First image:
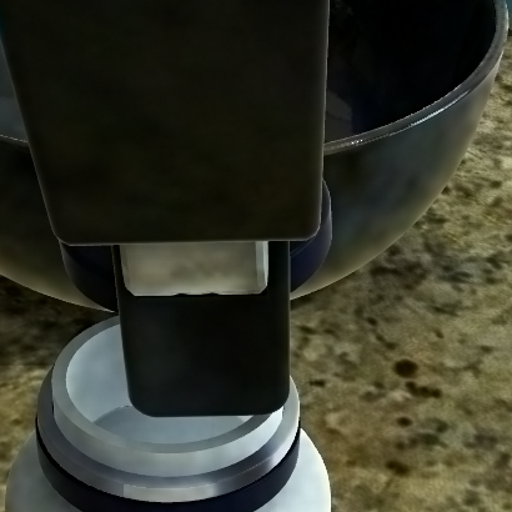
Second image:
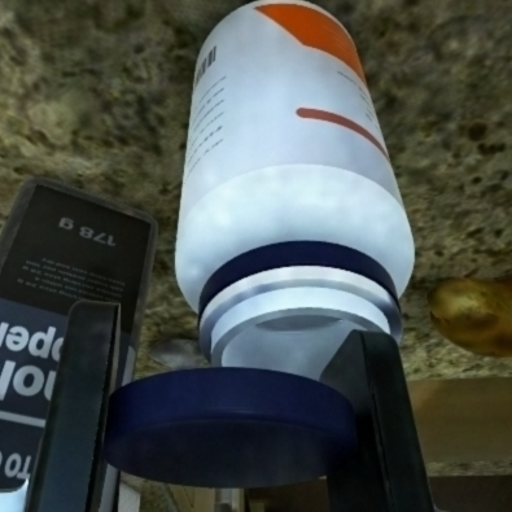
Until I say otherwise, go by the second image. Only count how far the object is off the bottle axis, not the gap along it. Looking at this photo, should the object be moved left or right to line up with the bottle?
It should be moved right.
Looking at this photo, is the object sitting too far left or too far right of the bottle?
It's sitting too far left.
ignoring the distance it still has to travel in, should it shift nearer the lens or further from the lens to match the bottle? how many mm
further from the lens, 7 mm
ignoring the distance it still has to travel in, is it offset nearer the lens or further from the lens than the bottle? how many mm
nearer the lens, 7 mm
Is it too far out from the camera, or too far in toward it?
Too far in toward the camera, 7 mm.
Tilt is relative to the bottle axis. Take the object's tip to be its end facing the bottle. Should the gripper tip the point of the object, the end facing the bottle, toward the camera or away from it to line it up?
Away from it
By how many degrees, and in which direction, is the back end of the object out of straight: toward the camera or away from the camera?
7°, away from the camera
